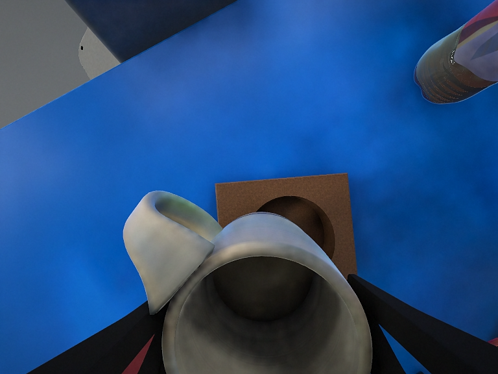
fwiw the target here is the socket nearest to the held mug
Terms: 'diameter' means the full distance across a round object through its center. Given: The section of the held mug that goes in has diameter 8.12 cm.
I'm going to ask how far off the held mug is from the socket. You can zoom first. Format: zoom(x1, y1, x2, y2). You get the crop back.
zoom(130, 114, 390, 374)
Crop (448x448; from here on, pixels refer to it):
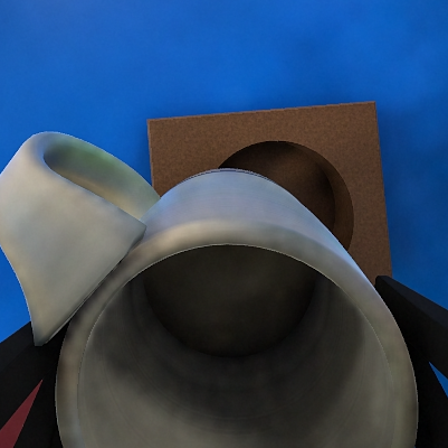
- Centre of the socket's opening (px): (277, 219)
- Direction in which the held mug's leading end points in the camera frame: [0.03, 0.04, 1.00]
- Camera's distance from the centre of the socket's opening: 21.2 cm
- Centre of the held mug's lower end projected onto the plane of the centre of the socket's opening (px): (223, 242)
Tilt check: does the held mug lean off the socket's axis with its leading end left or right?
Right
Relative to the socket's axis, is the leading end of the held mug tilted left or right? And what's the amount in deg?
5° right
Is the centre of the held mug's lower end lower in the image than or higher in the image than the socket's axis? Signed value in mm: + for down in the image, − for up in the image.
12
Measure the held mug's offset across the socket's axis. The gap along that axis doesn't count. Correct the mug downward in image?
No
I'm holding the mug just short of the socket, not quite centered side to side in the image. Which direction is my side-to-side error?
Leftward.
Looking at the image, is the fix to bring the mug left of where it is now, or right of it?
The fix is to bring it right.
